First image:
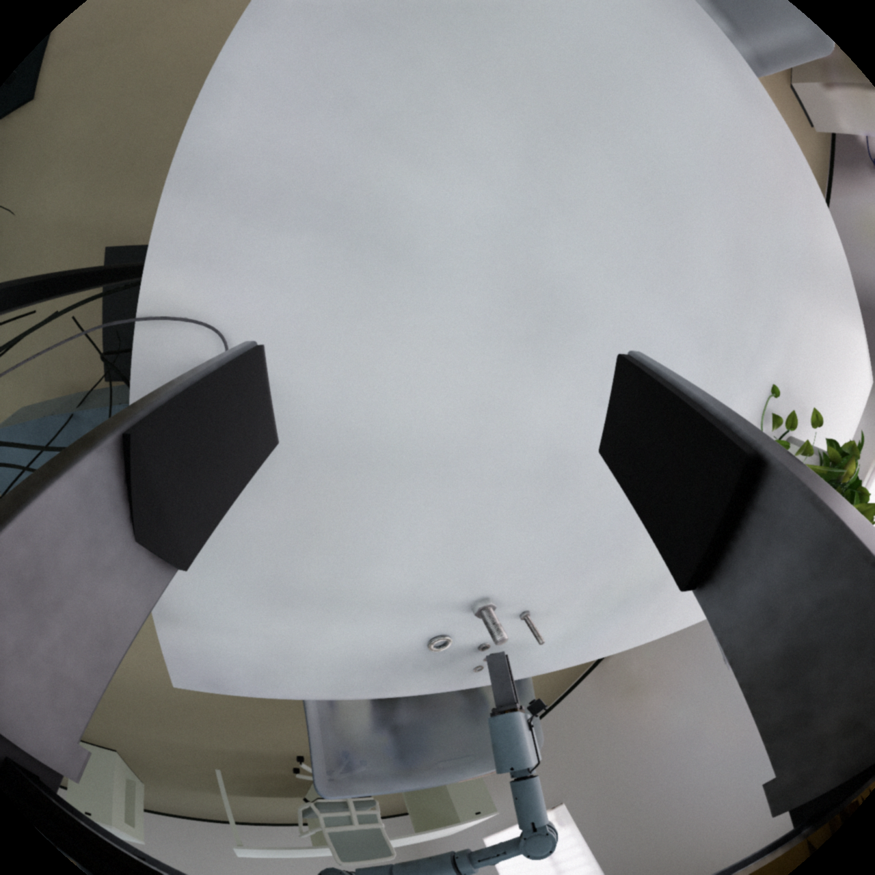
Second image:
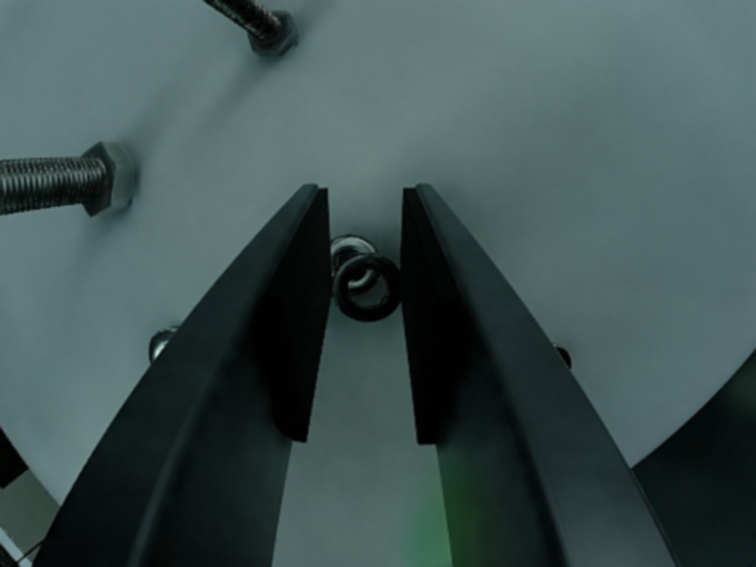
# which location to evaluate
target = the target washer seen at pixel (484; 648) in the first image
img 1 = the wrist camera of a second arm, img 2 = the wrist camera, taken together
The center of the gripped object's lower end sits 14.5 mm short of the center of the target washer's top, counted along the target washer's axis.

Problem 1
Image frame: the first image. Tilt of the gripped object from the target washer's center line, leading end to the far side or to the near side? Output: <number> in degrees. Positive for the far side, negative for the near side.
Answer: -10
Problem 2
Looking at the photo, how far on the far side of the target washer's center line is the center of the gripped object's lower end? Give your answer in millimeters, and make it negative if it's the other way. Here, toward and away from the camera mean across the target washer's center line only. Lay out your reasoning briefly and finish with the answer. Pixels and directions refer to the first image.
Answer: The first image: leading end at (488, 657), target washer at (484, 648)
The second image: leading end at (367, 286), target washer at (349, 265)
Let g be the gap along the axis, d the offset away from the first image's camera, and s the offset to the right in the first image
s ≈ -1.6 mm
In the first image it looks 16.9 mm out along the axis: 0.89 g + 0.46 d = 16.9
In the second image it looks 0.0 mm out along the axis: 0.31 g - 0.65 d - 0.7 s = 0.0
Solving: g = 14.5 mm, d = 8.6 mm
Answer: 8.6
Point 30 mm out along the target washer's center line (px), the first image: (492, 662)
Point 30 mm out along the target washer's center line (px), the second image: (319, 291)
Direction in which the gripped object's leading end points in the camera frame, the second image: [-0.01, -0.25, 0.97]
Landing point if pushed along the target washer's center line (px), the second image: (376, 274)
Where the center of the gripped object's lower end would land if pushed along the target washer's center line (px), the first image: (485, 650)
